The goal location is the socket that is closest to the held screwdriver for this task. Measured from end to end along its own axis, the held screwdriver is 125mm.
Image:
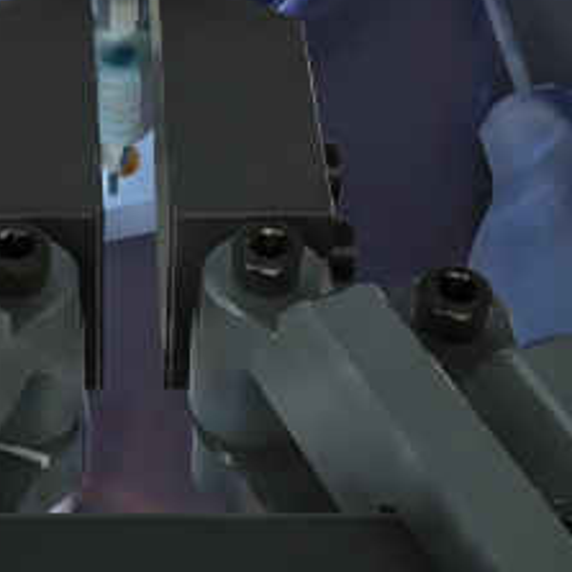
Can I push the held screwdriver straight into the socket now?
No. Shift the held screwdriver 2 mm right and 10 mm up in the image. Then push it straight in.
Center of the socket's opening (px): (123, 159)
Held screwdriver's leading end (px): (112, 194)
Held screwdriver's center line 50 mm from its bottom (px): (114, 92)
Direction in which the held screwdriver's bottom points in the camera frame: [0.04, 0.31, 0.95]
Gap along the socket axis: 14 mm
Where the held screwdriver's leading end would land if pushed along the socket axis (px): (111, 214)
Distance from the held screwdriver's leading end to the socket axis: 10 mm
